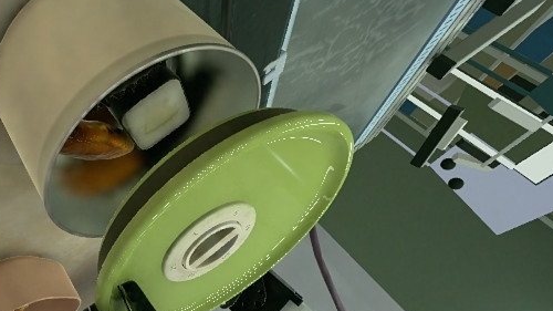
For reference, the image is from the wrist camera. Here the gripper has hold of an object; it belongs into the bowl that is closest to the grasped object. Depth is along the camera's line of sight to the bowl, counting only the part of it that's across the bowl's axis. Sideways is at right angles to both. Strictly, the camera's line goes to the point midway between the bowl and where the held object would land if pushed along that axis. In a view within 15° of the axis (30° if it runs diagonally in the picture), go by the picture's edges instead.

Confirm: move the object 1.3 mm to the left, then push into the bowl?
No. Tilt the object's rear end 10° further from the camera, pivoting on its leading end. Then make that move, and slide it straight in.
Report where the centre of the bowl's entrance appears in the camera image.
(164, 160)
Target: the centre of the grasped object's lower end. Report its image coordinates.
(216, 219)
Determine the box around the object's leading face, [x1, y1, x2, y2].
[97, 106, 313, 298]
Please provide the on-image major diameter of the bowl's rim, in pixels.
245
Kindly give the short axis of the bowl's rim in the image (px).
132
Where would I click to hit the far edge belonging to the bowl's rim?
(192, 194)
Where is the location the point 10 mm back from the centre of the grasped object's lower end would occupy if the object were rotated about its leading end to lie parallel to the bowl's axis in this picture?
(231, 237)
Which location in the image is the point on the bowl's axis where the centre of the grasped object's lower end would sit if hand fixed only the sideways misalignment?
(213, 221)
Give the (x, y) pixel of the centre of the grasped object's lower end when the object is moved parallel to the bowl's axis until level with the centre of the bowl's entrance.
(167, 159)
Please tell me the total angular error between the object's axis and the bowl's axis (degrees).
10
